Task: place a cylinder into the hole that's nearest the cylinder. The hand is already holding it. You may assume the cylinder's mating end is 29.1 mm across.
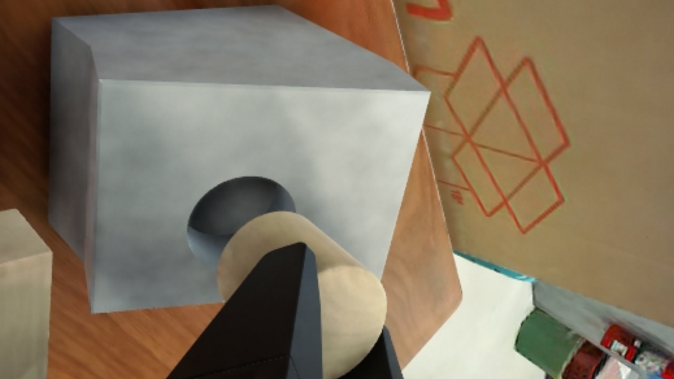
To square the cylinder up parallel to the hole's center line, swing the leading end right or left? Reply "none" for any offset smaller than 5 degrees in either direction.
right
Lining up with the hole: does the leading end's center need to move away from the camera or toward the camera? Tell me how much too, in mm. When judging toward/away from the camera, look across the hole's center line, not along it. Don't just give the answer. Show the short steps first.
Leading end at [270, 264], hole at [243, 225]
Gap along the axis ≈ 17.6 mm
Pushed straight in, it lands at [251, 226]
Its miss has a component of 4.5 px away from the camera
Scale that way ≈ 2.98 px/mm
Offset = 4.5 / 2.98 = 1.5 mm
Answer: 1.5 mm toward
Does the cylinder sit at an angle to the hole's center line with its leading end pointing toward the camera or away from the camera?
away
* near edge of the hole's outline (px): [221, 182]
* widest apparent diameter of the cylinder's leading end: 117 px
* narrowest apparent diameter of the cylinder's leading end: 90 px
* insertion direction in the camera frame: [-0.33, -0.47, 0.81]
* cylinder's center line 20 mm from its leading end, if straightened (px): [296, 315]
